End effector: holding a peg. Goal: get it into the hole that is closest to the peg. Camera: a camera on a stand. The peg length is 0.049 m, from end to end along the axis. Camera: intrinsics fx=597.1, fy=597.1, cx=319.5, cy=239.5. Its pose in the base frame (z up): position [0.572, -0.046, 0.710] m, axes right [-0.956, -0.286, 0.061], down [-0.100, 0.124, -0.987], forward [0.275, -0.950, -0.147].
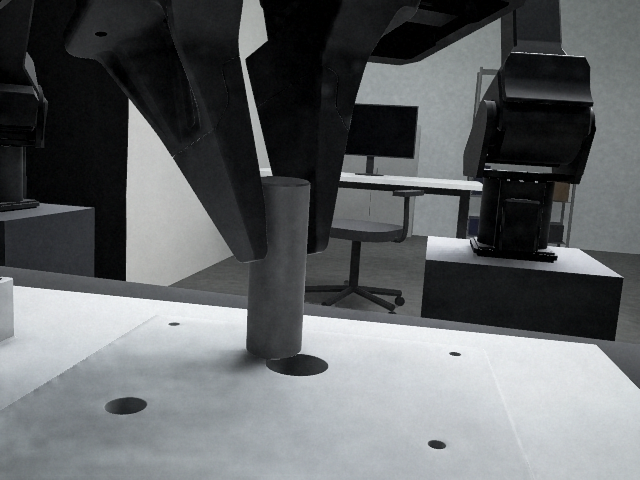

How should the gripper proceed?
Swing the peg's top 5° away from the camera, pivoting on its bottom. Move the peg 6.8 mm right and 8.0 mm toward the camera. Then slide it straight in.
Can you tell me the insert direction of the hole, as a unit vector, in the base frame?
[0.00, 0.00, -1.00]
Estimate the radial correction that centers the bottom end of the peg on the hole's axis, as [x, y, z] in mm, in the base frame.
[-9.0, 5.4, 0.0]
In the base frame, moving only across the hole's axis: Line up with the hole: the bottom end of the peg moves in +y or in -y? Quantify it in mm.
+y, 5.4 mm
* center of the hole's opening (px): (297, 363)
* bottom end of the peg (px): (273, 348)
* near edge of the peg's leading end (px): (272, 360)
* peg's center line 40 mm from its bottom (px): (279, 213)
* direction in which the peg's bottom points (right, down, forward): [-0.06, 0.97, 0.23]
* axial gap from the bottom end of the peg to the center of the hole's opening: 1.4 mm
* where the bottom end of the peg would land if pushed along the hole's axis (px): (273, 353)
